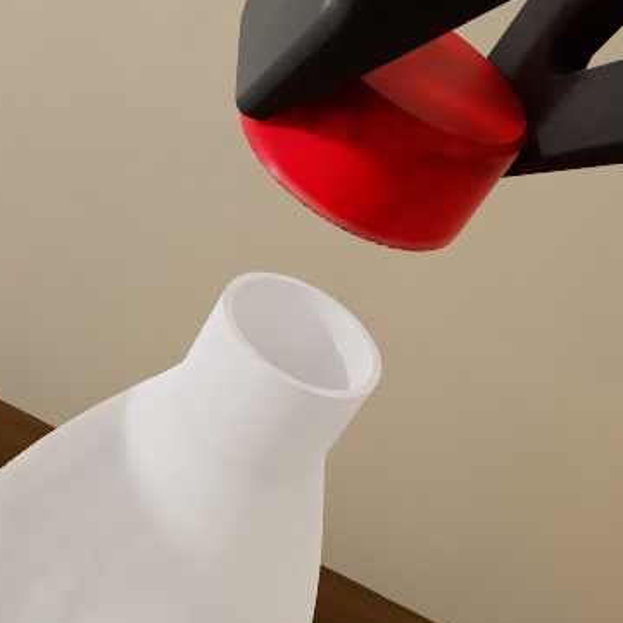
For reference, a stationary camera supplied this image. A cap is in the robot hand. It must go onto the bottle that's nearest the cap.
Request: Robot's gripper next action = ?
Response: Swing the cap's upper end 2° left and 3° away from the camera, pivoting on its leading end. Move the cap 6.2 mm right and 4.1 mm away from the camera. Then slide it straight on.
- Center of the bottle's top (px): (303, 331)
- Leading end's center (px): (351, 163)
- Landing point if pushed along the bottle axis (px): (256, 321)
